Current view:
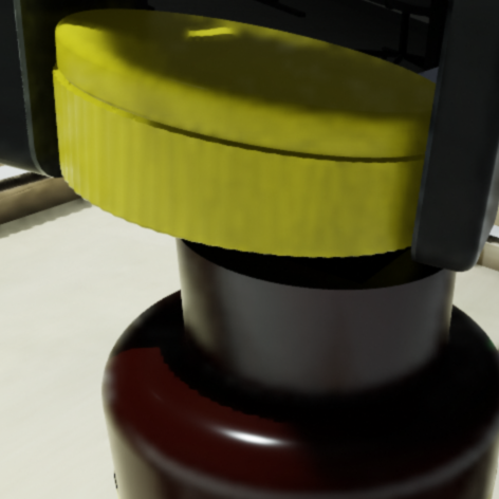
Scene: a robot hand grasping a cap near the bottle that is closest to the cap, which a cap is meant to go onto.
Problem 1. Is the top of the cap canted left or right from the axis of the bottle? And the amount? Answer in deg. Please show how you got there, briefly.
Leading end at (270, 187)
10 mm back along its center line: (274, 100)
If it were straight, that would be at (268, 100)
The difference has a component of 6.0 px right
At about 9.94 px/mm, that's 6.0 / 9.94 = 0.6 mm
Its top leans asin(0.6 / 10) = 3° that way, so its leading end points left
Answer: 3° right

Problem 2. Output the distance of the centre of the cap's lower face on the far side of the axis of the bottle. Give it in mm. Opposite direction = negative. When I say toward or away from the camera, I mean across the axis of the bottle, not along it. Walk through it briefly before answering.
Leading end at (270, 187), bottle at (325, 225)
Gap along the axis ≈ 3.3 mm
Pushed straight on, it lands at (271, 214)
Its miss has a component of 7.8 px farther from the camera
Scale that way ≈ 3.41 px/mm
Offset = 7.8 / 3.41 = 2.3 mm
Answer: 2.3

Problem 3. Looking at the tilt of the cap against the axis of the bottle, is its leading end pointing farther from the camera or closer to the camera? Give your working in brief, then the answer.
If it were straight, the cap would be seen about 68° from end-on
It's seen about 71° from end-on
Its top leans 71 - 68 = 3° farther from the camera, so its leading end points closer to the camera
Answer: Closer

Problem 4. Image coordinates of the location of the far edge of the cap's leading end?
(273, 139)

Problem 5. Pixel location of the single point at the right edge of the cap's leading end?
(440, 211)
